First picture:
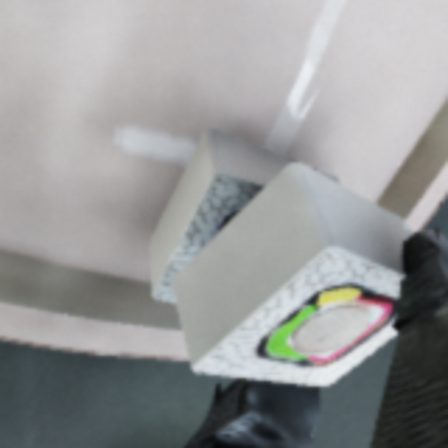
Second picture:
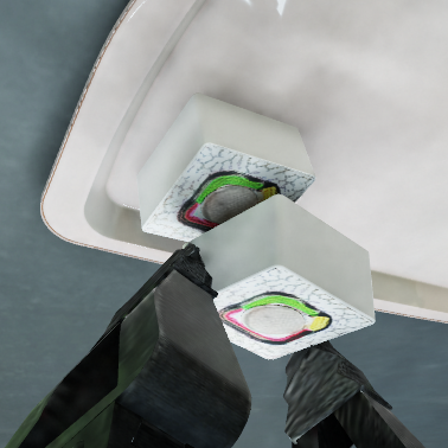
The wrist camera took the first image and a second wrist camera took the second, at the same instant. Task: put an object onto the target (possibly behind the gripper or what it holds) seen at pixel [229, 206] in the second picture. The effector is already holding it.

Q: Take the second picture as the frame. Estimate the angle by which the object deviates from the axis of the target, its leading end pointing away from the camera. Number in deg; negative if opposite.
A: -2
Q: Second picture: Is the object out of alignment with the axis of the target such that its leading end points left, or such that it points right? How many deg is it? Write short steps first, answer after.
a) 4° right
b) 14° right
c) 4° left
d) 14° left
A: Leading end at [275, 247]
20 mm back along its center line: [273, 315]
If it were straight, that would be at [292, 310]
The difference has a component of 19.3 px left
At about 3.94 px/mm, that's 19.3 / 3.94 = 4.9 mm
Its tail end leans asin(4.9 / 20) = 14° that way, so its leading end points right
=> b
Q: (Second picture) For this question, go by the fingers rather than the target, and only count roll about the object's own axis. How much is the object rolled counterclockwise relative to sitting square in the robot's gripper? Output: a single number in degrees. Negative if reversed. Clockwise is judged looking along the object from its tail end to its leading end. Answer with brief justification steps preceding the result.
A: Across its leading end, its midline runs from [227, 270] to [327, 221]
Square in the fingers, that would run from [231, 272] to [323, 219]
So it's rolled about 5° clockwise
=> -5
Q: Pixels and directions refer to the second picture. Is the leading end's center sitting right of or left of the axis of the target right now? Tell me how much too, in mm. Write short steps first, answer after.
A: Leading end at [275, 247], target at [229, 206]
Gap along the axis ≈ 11.0 mm
Pushed straight on, it lands at [266, 216]
Its miss has a component of 33.2 px right
Scale that way ≈ 3.55 px/mm
Offset = 33.2 / 3.55 = 9.4 mm
=> right, 9.4 mm
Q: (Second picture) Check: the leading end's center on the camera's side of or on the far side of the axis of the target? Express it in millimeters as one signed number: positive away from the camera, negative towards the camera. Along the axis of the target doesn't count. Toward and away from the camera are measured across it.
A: +8.7
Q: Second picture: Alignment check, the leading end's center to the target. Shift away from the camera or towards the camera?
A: towards
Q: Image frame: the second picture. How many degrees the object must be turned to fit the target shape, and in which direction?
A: 12° counterclockwise
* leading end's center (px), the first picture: [296, 248]
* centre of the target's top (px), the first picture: [259, 261]
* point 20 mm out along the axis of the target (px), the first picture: [275, 320]
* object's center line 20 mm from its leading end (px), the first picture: [327, 326]
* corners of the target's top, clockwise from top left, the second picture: [205, 142], [320, 178], [248, 258], [139, 233]
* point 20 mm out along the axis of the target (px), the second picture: [243, 265]
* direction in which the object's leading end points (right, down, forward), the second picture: [0.06, -0.74, 0.67]
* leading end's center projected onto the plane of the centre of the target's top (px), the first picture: [285, 218]
